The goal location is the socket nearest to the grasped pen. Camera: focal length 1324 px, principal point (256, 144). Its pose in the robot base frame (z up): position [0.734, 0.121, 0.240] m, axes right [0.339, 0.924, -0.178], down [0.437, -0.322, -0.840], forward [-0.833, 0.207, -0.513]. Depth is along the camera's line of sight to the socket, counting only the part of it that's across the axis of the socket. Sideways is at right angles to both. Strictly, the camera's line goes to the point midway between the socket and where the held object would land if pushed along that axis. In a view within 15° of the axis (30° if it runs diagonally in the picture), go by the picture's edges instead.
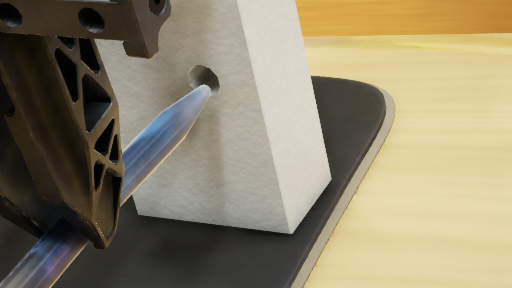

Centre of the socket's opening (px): (203, 80)
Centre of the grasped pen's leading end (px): (205, 90)
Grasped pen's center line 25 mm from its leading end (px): (163, 135)
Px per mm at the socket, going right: 3.4
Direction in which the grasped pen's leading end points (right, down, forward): [0.43, -0.54, 0.72]
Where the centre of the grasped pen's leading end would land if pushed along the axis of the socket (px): (212, 83)
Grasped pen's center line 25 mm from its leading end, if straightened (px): (163, 135)

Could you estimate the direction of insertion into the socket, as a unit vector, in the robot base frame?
[-0.68, 0.73, 0.00]

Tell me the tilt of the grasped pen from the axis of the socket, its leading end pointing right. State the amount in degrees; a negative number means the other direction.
0

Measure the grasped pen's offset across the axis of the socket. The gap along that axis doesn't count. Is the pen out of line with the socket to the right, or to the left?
right

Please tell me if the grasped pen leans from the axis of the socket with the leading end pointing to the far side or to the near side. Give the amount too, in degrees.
0°

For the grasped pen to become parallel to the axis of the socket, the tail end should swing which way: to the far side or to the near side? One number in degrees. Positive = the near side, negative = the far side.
0

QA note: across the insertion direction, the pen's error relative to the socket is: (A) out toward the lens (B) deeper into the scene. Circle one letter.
A

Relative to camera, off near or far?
Near

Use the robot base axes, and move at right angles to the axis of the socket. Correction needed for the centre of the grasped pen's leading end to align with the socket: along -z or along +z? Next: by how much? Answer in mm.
0 mm

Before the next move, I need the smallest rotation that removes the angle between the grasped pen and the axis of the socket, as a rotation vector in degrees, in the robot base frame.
[0, 0, 0]
